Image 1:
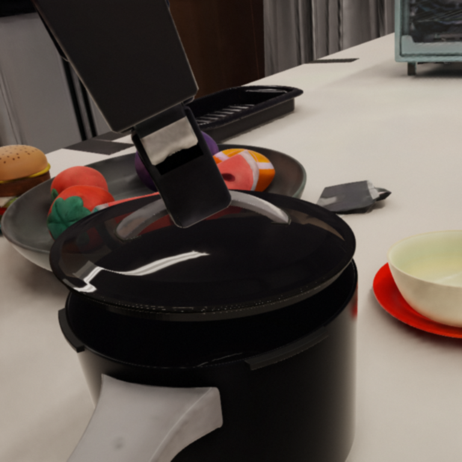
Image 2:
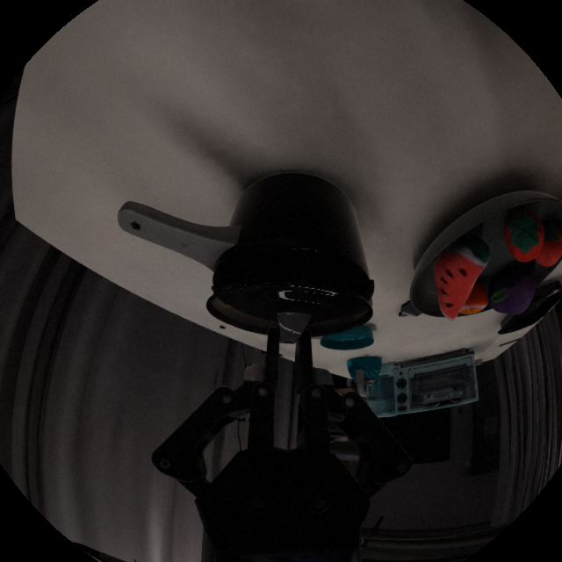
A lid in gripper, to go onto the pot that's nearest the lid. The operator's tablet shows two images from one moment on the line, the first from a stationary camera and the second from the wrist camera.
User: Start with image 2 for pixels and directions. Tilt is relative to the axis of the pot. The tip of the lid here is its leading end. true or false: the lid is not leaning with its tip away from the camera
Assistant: true
